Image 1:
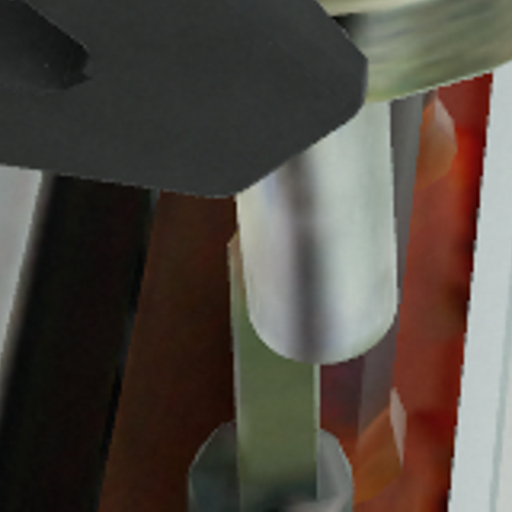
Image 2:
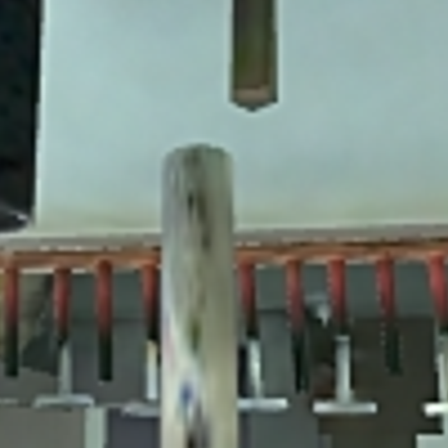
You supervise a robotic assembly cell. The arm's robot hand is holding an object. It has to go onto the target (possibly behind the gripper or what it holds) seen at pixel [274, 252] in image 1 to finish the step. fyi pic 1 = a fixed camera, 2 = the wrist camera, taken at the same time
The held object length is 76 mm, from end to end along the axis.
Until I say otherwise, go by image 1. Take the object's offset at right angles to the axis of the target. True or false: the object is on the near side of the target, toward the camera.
True

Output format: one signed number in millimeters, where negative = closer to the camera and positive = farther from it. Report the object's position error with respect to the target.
-10.2
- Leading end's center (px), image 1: (322, 300)
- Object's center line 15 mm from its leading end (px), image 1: (314, 193)
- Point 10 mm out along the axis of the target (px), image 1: (278, 184)
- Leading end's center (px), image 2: (198, 161)
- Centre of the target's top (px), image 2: (254, 101)
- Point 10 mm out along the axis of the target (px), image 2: (256, 157)
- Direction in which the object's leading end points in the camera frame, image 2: [0.01, -0.96, 0.27]
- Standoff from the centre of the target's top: 8.3 mm
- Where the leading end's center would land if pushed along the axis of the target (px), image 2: (197, 117)
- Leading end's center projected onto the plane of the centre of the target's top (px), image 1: (318, 355)

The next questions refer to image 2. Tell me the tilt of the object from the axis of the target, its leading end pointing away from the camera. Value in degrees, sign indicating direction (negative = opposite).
5

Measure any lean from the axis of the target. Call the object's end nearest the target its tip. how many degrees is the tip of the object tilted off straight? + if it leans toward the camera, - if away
-5°
